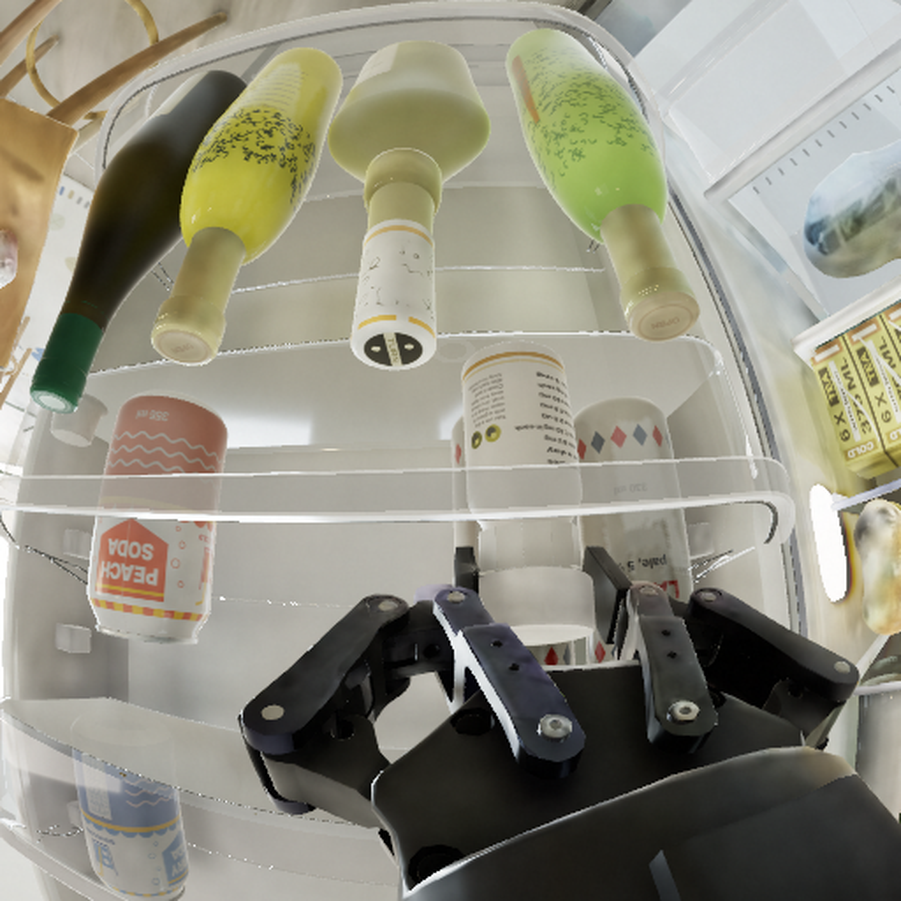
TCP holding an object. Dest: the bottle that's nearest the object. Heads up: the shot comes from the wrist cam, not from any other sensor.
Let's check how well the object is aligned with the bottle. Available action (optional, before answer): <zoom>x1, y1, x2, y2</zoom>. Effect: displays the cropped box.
<zoom>440, 460, 650, 670</zoom>
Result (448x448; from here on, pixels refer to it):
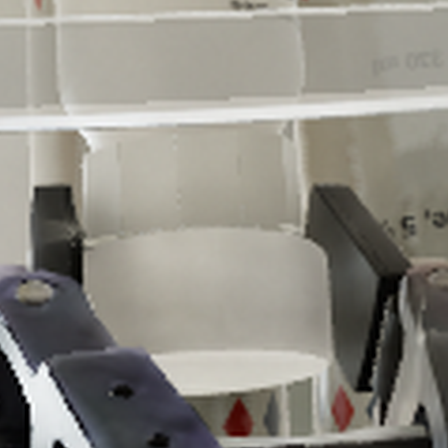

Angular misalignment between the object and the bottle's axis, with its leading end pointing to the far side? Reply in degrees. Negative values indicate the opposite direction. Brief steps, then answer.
If it were straight, the object would be seen about 87° from end-on
It's seen about 74° from end-on
Its tail end leans 87 - 74 = 13° to the near side, so its leading end points to the far side
Answer: +13

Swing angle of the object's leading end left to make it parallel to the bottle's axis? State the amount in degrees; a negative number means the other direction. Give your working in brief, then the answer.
Leading end at (195,268)
10 mm back along its center line: (197,325)
If it were straight, that would be at (198,327)
The difference has a component of 0.5 px left
At about 6.04 px/mm, that's 0.5 / 6.04 = 0.1 mm
Its tail end leans asin(0.1 / 10) = 1° that way, so its leading end points right
Answer: +1
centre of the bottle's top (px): (193,239)
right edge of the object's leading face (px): (325,259)
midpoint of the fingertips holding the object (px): (185,234)
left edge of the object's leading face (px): (65,274)
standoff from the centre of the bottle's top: 5.5 mm
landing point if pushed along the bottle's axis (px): (193,236)
